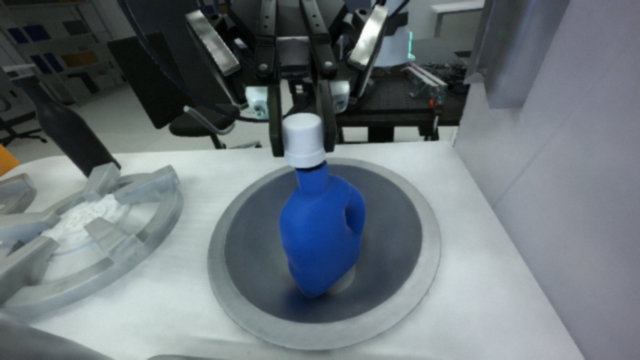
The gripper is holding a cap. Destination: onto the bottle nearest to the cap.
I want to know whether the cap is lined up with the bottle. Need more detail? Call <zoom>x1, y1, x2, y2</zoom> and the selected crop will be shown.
<zoom>240, 100, 340, 200</zoom>
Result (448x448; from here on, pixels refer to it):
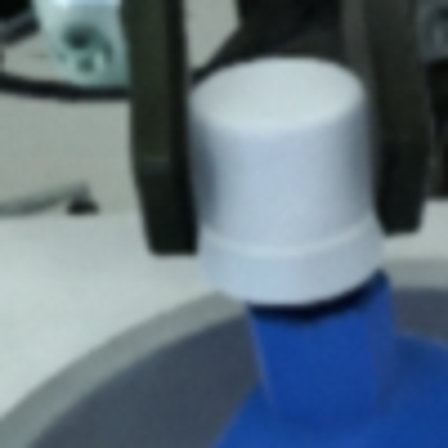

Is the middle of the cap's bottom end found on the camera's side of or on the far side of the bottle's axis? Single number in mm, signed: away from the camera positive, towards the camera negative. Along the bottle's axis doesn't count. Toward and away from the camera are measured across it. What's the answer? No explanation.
1.6

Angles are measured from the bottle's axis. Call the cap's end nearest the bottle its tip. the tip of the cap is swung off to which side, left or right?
left

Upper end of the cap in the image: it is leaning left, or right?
right

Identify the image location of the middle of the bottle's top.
(314, 282)

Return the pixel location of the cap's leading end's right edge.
(385, 242)

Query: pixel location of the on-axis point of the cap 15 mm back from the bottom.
(281, 149)

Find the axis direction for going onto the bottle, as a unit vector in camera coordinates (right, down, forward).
[0.11, 0.77, 0.62]

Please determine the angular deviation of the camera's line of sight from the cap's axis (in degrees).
59

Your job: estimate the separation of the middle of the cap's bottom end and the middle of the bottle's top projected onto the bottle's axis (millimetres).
4.4

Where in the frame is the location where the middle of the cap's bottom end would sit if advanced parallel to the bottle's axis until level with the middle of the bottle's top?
(296, 279)

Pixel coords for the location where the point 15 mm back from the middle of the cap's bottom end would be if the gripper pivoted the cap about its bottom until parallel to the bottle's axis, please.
(273, 151)
